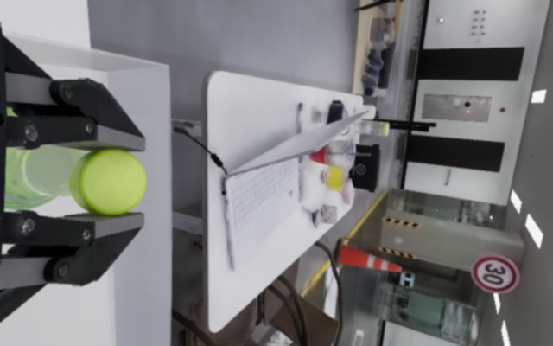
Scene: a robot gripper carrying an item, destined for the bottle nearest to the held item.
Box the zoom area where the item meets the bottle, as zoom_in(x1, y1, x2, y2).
zoom_in(0, 100, 170, 270)
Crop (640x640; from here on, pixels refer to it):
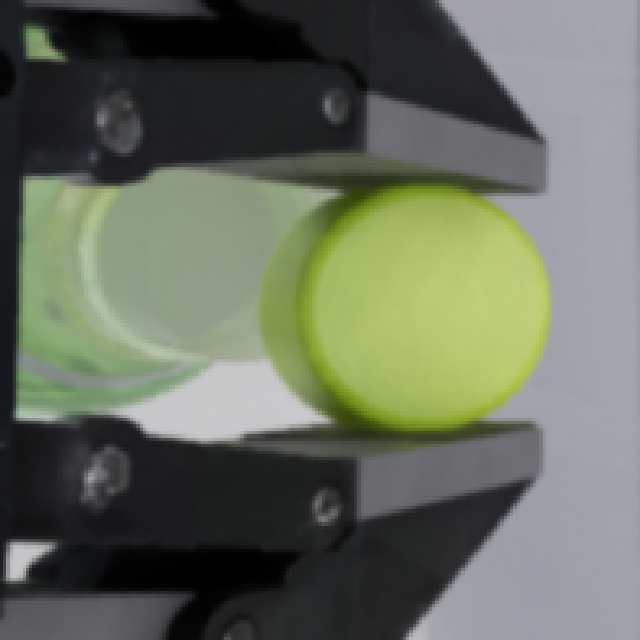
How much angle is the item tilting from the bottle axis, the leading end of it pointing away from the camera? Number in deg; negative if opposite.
16
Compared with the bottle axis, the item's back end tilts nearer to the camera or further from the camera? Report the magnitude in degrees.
Nearer, 16 degrees
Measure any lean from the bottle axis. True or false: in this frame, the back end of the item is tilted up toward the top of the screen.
True
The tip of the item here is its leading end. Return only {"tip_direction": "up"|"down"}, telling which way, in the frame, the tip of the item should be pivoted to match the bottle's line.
{"tip_direction": "up"}
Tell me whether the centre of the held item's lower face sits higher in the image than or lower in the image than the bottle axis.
Lower
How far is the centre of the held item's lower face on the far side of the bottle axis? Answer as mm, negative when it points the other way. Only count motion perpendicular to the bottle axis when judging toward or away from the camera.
6.0
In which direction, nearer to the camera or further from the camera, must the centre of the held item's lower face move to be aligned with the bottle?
Nearer
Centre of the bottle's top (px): [257, 263]
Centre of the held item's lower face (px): [393, 308]
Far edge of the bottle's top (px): [349, 284]
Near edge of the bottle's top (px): [150, 237]
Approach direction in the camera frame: [-0.89, -0.14, 0.44]
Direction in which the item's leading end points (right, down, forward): [-0.76, 0.02, 0.65]
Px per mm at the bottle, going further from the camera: 7.8
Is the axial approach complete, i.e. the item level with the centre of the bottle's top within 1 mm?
No
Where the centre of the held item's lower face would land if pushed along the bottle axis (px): [298, 285]
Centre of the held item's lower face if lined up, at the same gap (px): [354, 285]
